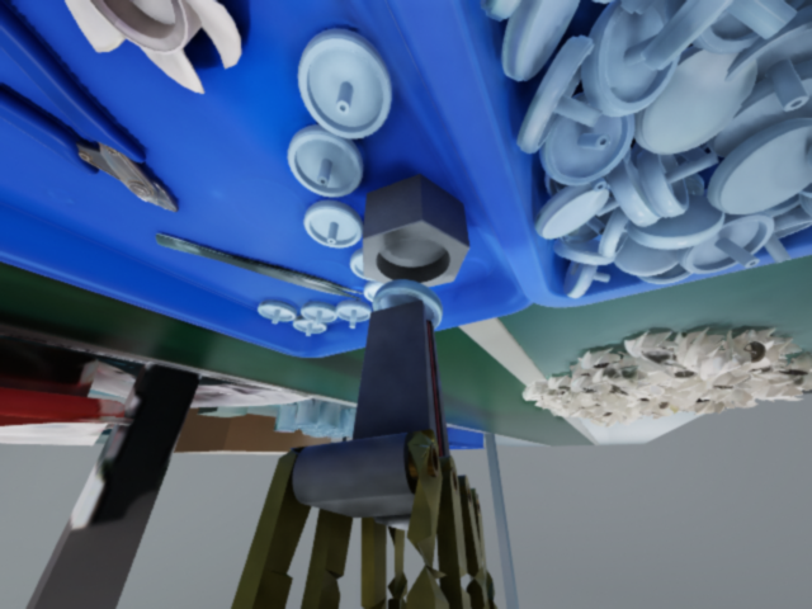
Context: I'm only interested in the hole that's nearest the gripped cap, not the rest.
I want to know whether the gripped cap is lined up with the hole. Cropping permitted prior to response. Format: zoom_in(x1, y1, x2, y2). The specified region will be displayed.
zoom_in(300, 210, 460, 370)
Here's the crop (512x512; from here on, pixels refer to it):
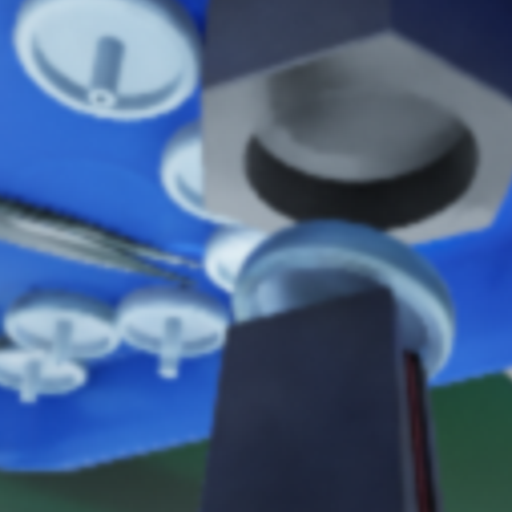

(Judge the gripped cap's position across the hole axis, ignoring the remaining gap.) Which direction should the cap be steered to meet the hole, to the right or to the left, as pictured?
It should be steered to the right.

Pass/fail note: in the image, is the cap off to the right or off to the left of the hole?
Off to the left

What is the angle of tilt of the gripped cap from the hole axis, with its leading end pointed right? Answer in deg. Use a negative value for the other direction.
13

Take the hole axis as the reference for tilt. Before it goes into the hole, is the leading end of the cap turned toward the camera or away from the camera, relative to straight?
away
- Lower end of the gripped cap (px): (348, 296)
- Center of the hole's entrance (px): (360, 168)
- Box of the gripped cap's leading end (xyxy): [247, 218, 452, 362]
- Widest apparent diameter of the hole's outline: 235 px
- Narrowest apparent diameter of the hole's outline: 146 px
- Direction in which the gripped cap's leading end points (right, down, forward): [0.22, -0.74, 0.64]
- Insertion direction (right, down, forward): [0.00, -0.88, 0.48]
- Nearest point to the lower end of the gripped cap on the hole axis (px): (363, 300)
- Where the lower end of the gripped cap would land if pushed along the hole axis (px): (346, 163)
